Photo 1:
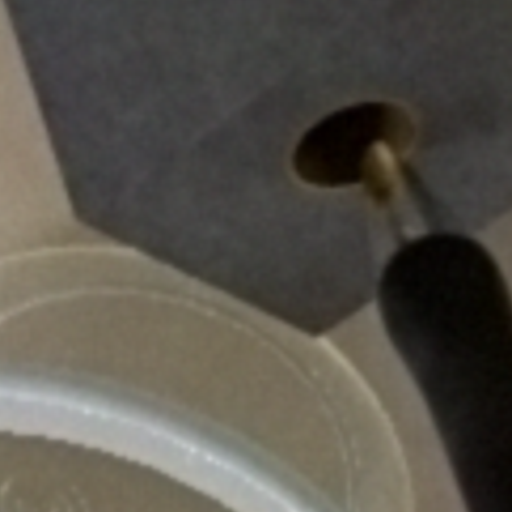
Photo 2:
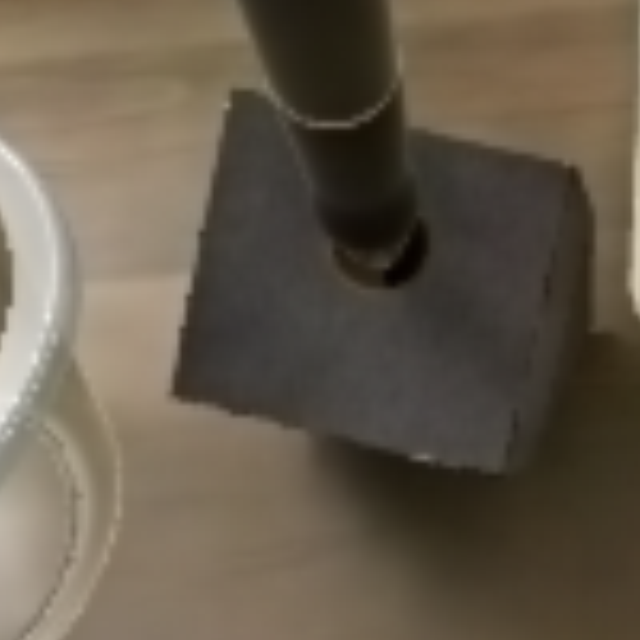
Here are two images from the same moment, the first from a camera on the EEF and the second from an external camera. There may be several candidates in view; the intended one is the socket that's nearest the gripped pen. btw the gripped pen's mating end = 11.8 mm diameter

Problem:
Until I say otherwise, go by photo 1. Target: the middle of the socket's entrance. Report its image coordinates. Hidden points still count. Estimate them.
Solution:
(354, 145)
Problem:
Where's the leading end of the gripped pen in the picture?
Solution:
(375, 152)
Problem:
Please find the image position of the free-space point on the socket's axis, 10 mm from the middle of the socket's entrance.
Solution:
(388, 228)
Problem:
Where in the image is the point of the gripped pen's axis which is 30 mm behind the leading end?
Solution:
(472, 364)
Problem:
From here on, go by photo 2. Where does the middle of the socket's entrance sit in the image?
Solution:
(379, 240)
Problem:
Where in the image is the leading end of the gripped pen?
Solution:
(381, 259)
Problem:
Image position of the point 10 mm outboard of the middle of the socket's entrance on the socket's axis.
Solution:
(358, 230)
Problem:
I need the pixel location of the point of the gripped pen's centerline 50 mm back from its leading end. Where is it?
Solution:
(334, 74)
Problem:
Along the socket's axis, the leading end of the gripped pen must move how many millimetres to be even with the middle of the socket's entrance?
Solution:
0.4 mm
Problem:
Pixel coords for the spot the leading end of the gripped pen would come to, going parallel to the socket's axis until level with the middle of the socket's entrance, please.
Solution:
(382, 260)
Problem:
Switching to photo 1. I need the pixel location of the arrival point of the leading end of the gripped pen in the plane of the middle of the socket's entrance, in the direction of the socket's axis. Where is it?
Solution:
(374, 149)
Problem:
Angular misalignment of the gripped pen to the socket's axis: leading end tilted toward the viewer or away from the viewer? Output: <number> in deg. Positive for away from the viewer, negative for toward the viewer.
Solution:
15
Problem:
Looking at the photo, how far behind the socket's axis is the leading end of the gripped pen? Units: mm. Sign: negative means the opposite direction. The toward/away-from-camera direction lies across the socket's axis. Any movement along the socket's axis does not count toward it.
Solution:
1.8
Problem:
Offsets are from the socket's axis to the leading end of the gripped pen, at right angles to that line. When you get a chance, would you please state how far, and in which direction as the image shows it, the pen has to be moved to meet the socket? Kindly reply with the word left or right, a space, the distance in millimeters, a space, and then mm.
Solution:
left 1.7 mm
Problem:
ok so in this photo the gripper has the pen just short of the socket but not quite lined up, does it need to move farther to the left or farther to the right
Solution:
farther to the left
